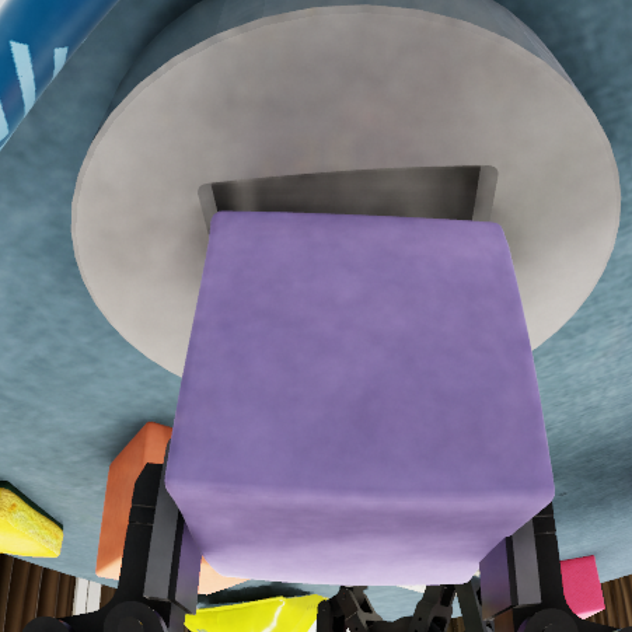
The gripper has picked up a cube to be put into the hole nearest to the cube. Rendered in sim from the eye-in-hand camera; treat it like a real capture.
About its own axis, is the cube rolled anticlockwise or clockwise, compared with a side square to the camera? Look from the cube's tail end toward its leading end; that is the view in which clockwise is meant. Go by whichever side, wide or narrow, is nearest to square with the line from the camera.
Clockwise

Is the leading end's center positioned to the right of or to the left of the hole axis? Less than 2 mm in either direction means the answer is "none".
none

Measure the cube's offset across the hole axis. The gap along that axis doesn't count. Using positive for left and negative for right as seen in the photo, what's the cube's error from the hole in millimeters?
+1 mm

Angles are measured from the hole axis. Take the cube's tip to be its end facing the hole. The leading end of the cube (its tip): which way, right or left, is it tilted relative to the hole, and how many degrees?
Right, 4°

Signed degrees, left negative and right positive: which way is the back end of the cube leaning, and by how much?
-4°

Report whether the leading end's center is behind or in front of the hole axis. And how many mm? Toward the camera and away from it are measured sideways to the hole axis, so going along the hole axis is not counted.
7 mm behind

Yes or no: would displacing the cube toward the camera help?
Yes
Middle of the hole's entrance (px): [351, 275]
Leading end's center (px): [351, 303]
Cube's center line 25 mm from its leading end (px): [351, 380]
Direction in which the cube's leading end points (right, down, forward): [0.01, -0.79, 0.61]
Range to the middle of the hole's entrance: 16.0 cm
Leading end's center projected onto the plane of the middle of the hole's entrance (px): [350, 292]
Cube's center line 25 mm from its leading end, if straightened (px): [357, 379]
